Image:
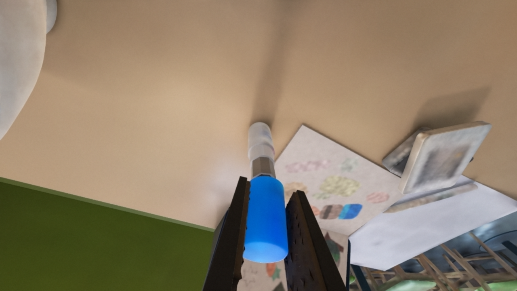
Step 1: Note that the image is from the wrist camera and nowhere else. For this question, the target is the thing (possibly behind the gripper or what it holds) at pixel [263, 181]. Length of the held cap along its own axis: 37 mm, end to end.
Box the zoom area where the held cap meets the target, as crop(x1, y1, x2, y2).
crop(190, 130, 350, 290)
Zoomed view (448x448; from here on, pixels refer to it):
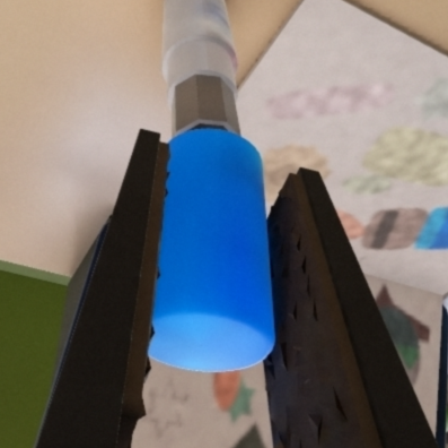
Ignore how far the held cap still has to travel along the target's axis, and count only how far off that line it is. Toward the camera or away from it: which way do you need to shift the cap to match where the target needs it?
Away
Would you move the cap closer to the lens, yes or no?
No
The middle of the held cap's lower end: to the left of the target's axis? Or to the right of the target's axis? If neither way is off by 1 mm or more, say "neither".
neither
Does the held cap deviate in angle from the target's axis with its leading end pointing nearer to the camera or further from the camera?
Nearer
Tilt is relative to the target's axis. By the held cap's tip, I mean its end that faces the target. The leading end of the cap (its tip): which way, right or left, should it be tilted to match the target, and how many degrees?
Left, 6°
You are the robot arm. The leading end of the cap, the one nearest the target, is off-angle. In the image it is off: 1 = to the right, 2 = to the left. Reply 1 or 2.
1
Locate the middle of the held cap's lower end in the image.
(210, 164)
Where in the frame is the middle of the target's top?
(206, 145)
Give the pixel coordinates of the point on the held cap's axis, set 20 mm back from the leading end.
(206, 246)
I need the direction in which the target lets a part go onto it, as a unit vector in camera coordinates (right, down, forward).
[-0.04, -0.54, 0.84]
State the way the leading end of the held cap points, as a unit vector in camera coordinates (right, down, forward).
[0.07, -0.57, 0.82]
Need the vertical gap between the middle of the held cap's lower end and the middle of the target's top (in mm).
13.3 mm
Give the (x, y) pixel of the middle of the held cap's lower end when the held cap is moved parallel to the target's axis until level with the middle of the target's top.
(206, 124)
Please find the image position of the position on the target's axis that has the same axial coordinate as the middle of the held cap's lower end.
(210, 185)
